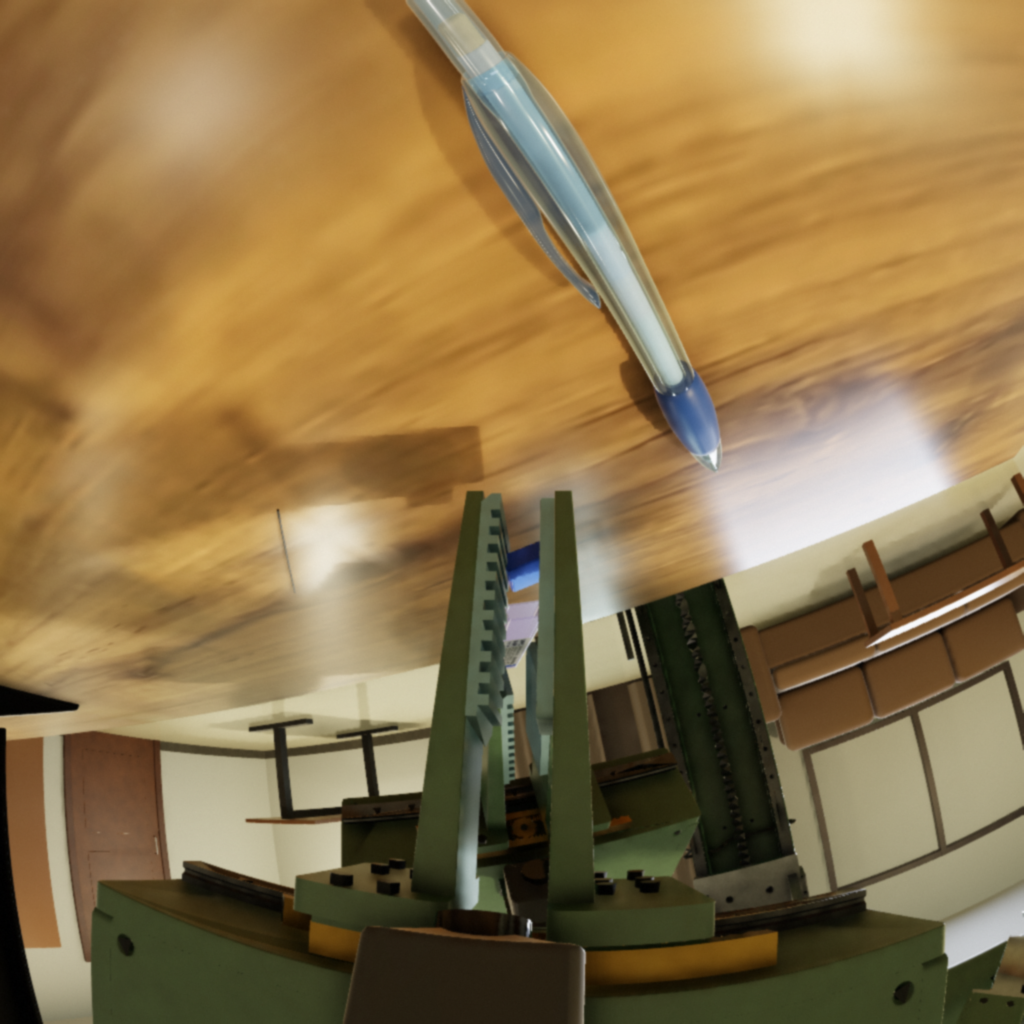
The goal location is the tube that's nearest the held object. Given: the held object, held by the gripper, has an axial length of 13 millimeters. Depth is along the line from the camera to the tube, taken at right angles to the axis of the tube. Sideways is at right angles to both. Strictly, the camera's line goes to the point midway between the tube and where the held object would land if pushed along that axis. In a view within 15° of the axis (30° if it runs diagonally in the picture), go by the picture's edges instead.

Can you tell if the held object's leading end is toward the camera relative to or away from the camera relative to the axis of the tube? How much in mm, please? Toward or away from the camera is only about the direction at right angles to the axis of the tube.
away, 5.2 mm
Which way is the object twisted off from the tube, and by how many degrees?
Counterclockwise, 12.9°
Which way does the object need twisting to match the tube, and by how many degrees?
Clockwise, 12.9°
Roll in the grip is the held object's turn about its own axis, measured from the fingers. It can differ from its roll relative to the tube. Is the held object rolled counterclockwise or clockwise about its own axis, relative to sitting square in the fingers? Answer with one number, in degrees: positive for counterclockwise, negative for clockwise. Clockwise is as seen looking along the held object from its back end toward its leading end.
25.4
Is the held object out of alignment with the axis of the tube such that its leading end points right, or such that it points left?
right
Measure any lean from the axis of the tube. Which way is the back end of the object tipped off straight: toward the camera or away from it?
The back end is tipped away from the camera.
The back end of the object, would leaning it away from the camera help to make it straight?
No
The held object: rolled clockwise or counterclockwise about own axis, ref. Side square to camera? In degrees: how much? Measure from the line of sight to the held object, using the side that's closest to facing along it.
counterclockwise, 18.0°
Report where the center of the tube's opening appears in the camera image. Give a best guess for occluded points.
(525, 610)
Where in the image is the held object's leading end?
(527, 581)
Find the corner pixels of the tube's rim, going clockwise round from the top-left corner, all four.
(506, 606), (542, 601), (544, 614), (509, 619)
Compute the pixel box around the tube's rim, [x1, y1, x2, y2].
[506, 601, 544, 619]
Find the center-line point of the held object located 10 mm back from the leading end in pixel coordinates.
(525, 561)
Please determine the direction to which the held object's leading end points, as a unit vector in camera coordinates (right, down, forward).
[0.08, 0.58, 0.81]
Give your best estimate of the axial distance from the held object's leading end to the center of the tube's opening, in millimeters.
6.7 mm
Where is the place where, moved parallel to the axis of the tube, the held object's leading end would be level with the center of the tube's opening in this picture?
(524, 589)
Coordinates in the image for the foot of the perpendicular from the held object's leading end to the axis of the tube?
(529, 602)
